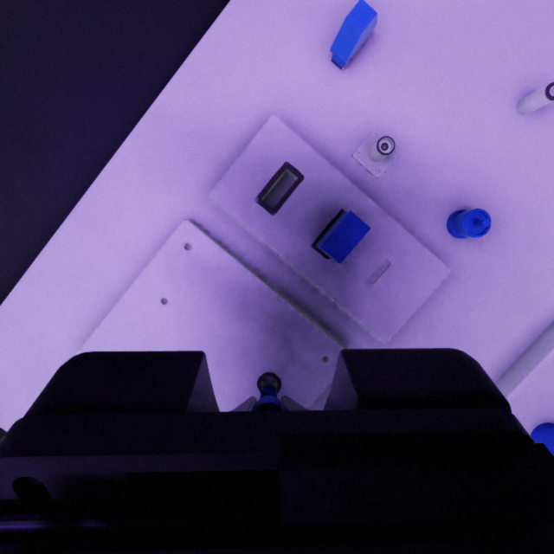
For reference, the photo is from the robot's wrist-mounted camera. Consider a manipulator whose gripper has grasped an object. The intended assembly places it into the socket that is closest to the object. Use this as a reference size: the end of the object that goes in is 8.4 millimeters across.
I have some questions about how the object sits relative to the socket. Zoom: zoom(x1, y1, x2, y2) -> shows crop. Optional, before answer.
zoom(220, 360, 320, 460)
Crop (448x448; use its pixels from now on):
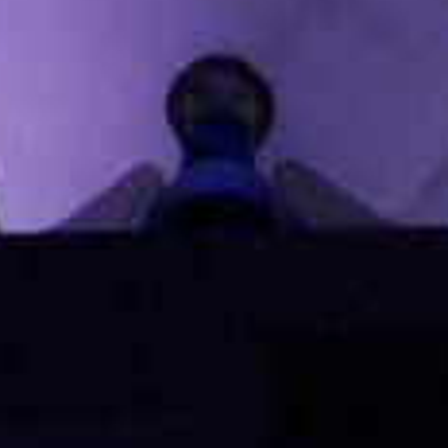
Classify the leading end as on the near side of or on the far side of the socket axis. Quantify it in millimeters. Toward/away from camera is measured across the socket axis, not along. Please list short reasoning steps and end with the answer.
Leading end at [217, 142], socket at [220, 108]
Gap along the axis ≈ 2.7 mm
Pushed straight in, it lands at [217, 132]
Its miss has a component of 23.4 px to the far side
Scale that way ≈ 8.23 px/mm
Offset = 23.4 / 8.23 = 2.8 mm
Answer: Far side, 2.8 mm
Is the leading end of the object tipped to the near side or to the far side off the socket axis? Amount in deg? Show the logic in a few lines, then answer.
If it were straight, the object would be seen about 26° from end-on
It's seen about 22° from end-on
Its back end leans 26 - 22 = 4° to the near side, so its leading end points to the far side
Answer: Far side, 4°
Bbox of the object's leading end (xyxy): [181, 106, 253, 178]
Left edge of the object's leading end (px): [180, 141]
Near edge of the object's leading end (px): [218, 106]
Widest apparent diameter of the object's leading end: 73 px
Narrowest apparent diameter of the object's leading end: 71 px
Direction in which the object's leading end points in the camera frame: [-0.03, -0.05, 1.00]
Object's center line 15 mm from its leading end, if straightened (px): [214, 208]
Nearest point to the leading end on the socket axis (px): [219, 119]
